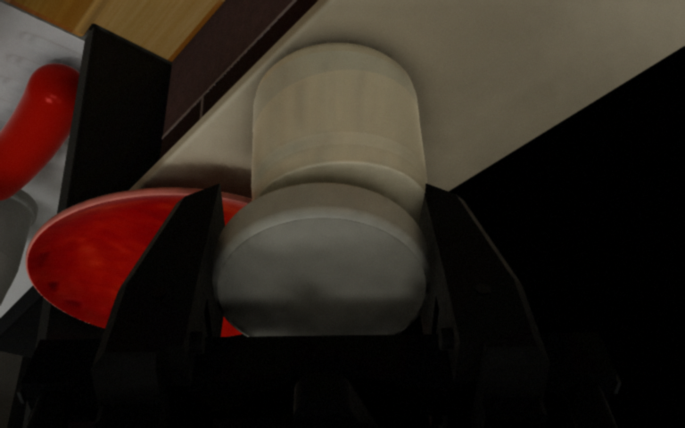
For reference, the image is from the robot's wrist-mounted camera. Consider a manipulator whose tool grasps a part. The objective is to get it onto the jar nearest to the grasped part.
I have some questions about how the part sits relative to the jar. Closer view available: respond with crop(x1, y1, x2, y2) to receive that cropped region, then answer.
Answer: crop(140, 20, 510, 390)
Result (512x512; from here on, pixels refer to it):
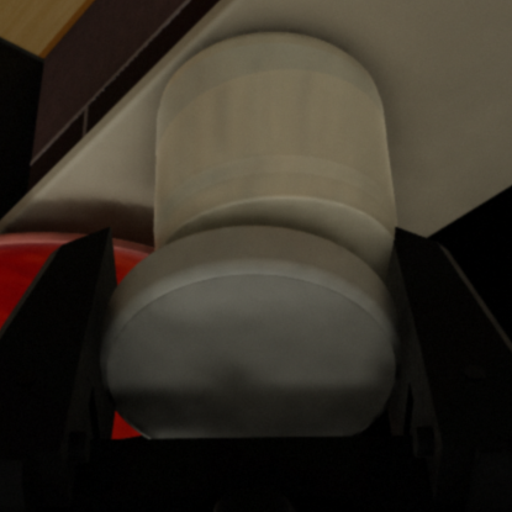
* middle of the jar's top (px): x=277, y=273
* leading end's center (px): x=251, y=335
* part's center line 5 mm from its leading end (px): x=251, y=359
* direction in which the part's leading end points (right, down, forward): [-0.03, -0.68, 0.73]
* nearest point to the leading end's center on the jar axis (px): x=280, y=332
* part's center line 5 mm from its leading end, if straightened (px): x=252, y=363
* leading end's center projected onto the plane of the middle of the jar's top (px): x=249, y=275
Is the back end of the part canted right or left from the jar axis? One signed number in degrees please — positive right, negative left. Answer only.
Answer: 0
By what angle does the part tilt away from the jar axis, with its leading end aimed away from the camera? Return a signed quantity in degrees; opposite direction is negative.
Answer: 14
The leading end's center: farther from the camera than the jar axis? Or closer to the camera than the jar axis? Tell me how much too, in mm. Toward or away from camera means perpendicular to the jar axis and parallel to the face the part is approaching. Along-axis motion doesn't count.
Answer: farther, 0.4 mm
